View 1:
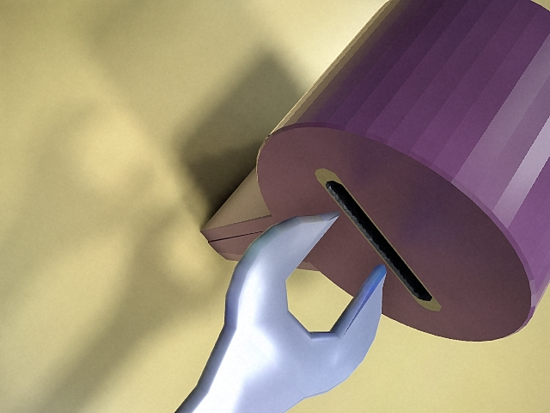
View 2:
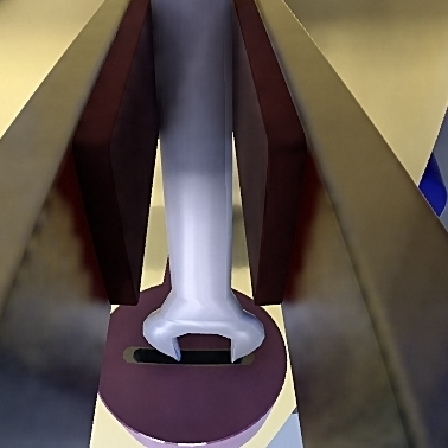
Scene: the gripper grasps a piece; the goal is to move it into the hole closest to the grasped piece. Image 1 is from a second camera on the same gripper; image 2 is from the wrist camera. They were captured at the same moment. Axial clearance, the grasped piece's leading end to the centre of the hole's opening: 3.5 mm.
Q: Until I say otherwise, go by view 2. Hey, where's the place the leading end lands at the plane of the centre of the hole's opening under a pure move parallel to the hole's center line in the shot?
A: [205, 362]

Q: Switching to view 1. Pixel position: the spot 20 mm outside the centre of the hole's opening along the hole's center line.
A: [323, 327]

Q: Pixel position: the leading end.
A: [361, 238]

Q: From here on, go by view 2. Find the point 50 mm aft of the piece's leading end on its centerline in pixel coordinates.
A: [202, 262]

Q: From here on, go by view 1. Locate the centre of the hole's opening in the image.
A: [380, 243]

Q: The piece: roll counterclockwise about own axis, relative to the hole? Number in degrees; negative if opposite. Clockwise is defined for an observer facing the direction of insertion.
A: -3

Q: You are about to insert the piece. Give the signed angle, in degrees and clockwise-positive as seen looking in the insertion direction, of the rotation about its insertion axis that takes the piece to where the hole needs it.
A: -3°

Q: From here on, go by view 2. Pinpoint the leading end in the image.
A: [205, 358]

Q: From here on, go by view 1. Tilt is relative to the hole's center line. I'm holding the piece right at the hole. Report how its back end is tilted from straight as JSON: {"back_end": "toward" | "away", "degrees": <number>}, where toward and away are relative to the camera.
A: {"back_end": "away", "degrees": 5}

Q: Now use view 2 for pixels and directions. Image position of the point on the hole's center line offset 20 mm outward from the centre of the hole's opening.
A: [185, 334]

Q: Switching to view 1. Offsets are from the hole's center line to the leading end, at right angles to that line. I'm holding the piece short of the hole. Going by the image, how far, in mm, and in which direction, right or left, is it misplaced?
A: 3.3 mm, left

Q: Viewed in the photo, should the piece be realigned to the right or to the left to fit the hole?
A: Right

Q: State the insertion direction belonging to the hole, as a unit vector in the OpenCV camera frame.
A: [0.57, -0.70, 0.43]

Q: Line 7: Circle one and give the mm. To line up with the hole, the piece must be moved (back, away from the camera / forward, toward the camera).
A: Back, away from the camera, 4.0 mm

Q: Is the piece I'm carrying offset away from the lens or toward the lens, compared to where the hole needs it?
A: It's offset toward the lens.

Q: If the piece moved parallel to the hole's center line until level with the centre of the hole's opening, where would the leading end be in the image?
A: [371, 224]

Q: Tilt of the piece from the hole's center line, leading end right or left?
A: Right

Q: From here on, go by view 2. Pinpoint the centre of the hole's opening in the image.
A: [188, 357]
